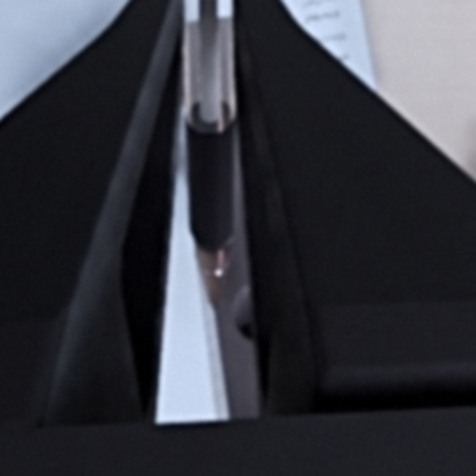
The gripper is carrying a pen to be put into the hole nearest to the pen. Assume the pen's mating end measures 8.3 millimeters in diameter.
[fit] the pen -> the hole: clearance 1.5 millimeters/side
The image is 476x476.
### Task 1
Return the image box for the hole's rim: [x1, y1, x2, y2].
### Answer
[232, 283, 281, 342]

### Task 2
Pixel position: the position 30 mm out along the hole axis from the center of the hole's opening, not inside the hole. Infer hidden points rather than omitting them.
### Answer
(263, 240)

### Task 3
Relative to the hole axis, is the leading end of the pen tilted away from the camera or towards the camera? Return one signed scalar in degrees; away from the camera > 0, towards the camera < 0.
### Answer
-13

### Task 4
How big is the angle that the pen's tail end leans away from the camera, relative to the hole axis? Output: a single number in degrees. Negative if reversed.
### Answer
+13

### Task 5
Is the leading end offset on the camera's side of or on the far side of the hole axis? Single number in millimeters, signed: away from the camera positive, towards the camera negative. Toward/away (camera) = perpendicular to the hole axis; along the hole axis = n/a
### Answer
-1

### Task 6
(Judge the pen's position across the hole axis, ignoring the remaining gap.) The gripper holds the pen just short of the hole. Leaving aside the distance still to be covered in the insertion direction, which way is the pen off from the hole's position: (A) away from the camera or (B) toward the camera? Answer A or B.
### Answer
B

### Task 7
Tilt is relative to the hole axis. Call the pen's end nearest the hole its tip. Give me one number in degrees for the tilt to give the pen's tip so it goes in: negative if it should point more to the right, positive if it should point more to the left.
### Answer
+3°

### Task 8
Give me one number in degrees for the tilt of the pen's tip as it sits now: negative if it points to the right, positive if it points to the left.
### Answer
-3°

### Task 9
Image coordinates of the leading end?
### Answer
(214, 309)

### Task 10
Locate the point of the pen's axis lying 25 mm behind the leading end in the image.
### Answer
(212, 223)

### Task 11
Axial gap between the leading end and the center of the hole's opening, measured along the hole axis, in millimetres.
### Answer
1 mm

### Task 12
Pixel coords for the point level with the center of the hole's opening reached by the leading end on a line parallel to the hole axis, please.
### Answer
(214, 312)

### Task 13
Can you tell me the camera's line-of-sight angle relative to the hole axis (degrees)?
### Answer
23

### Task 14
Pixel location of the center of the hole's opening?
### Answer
(256, 311)

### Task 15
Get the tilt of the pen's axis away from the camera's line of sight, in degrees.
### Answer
36

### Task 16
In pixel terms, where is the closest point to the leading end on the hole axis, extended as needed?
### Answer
(257, 308)
